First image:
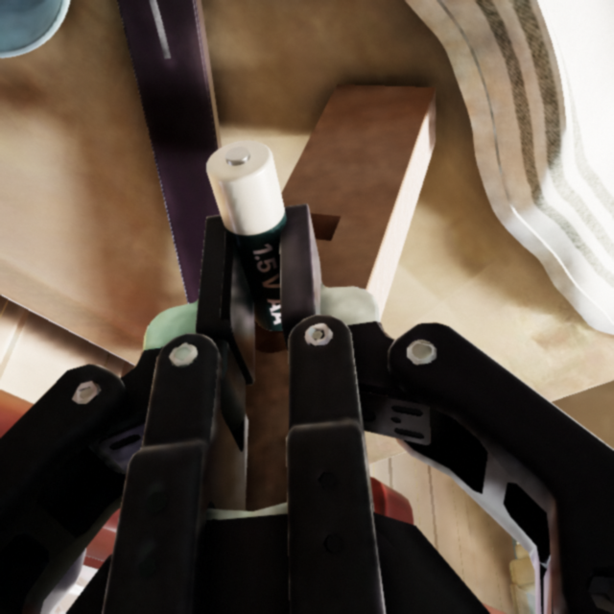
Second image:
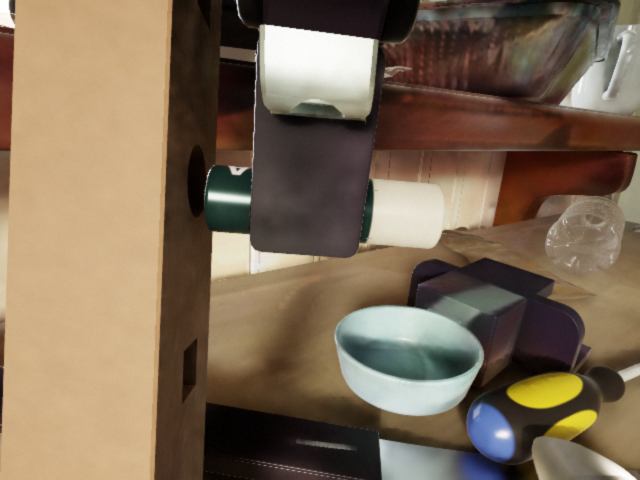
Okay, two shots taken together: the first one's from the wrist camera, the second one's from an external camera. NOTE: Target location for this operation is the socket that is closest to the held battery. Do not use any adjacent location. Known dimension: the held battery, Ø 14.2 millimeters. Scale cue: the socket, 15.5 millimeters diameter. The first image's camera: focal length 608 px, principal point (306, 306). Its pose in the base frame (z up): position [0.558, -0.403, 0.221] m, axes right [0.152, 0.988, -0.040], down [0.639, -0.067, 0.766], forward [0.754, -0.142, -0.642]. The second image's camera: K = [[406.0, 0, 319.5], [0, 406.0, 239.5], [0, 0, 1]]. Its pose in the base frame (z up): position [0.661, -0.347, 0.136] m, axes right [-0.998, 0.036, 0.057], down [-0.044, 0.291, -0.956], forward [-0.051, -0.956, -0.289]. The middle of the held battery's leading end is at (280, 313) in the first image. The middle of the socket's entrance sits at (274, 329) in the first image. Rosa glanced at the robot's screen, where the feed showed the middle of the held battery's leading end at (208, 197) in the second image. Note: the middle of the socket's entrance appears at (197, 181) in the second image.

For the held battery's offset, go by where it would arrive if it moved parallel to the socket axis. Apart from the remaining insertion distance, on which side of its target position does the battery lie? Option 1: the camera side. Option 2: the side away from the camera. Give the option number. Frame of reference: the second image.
1

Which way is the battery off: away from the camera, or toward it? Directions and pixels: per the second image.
toward

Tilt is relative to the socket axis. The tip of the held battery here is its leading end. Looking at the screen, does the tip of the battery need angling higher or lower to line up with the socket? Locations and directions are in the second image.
Lower

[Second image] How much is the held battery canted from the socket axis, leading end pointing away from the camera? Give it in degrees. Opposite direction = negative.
0
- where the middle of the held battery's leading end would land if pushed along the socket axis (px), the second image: (195, 197)
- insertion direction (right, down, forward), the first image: [0.15, 0.64, 0.75]
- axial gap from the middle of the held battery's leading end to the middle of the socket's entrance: 3 mm
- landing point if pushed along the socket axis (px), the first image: (282, 320)
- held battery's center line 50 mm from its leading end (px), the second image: (438, 217)
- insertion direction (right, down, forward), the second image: [-1.00, -0.04, -0.05]
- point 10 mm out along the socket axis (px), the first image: (266, 305)

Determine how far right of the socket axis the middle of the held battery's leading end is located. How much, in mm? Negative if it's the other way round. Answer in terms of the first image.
+3
